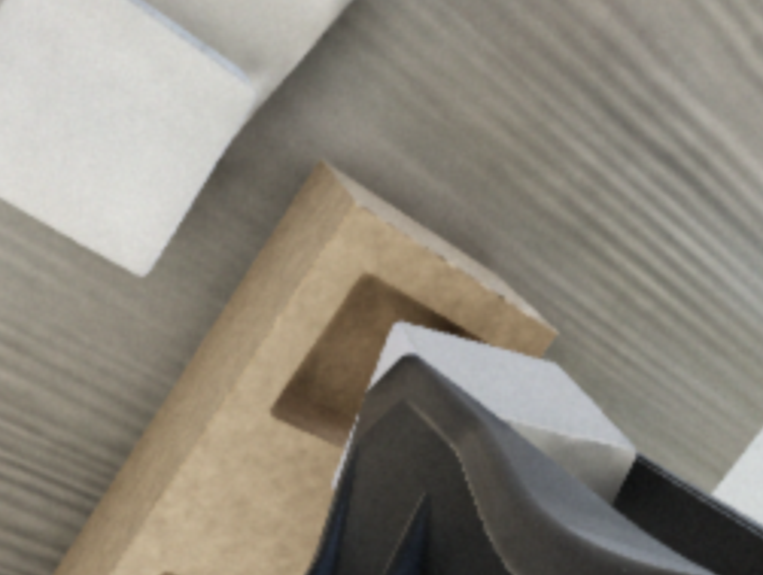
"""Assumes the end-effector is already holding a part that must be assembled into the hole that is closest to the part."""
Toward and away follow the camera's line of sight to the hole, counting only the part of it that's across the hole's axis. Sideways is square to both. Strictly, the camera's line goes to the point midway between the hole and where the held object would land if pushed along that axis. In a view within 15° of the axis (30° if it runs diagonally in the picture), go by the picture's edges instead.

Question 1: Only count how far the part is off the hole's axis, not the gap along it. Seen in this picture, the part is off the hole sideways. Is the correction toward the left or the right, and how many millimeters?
Toward the left, 5 mm
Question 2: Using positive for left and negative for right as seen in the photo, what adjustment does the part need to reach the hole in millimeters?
+5 mm
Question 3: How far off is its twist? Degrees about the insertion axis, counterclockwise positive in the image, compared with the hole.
+14
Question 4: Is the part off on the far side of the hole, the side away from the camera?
Yes
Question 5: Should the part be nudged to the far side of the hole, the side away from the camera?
No
